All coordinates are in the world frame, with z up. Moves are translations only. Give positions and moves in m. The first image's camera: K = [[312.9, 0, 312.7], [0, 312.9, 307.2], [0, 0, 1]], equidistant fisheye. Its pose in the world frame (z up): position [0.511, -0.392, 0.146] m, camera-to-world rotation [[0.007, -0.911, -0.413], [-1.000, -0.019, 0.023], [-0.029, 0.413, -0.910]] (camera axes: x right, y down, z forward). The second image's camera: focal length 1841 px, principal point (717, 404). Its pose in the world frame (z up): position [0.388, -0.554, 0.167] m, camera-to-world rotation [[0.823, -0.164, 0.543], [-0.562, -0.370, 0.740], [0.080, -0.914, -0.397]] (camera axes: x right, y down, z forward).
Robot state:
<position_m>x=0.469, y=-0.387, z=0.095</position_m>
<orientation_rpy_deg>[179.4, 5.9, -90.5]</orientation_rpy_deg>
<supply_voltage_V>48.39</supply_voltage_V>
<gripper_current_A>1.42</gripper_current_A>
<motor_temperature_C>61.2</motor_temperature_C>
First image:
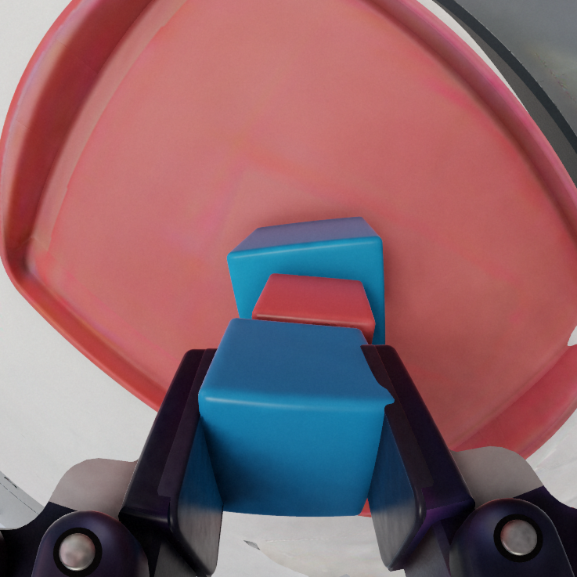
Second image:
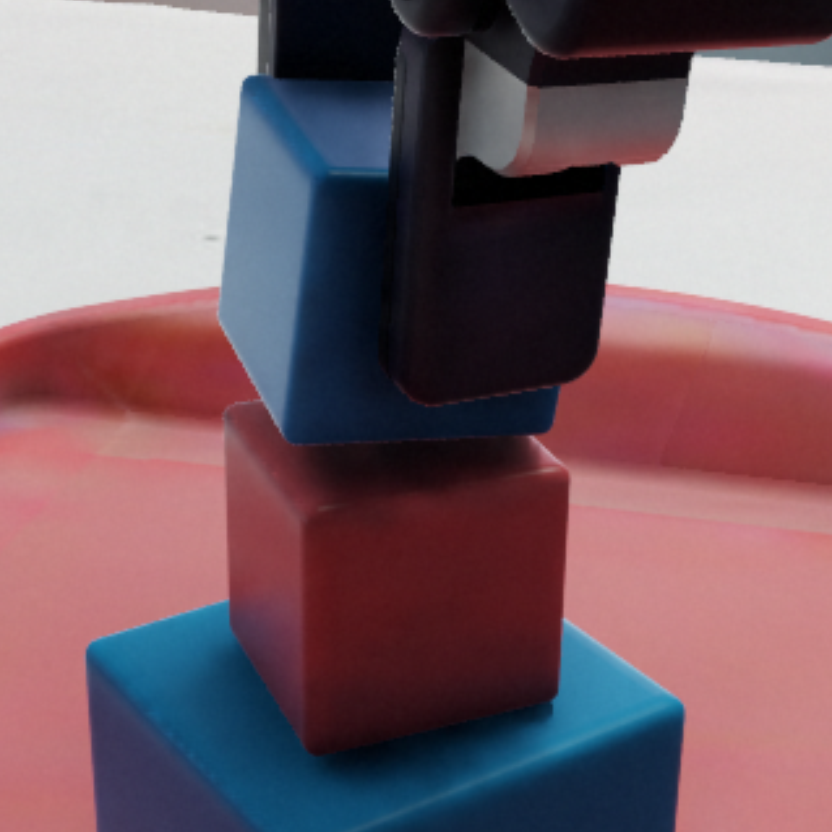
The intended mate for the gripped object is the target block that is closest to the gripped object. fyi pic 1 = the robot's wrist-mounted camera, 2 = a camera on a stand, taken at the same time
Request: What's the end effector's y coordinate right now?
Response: -0.387

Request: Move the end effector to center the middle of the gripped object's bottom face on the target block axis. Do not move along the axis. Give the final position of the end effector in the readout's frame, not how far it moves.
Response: x=0.469, y=-0.391, z=0.095
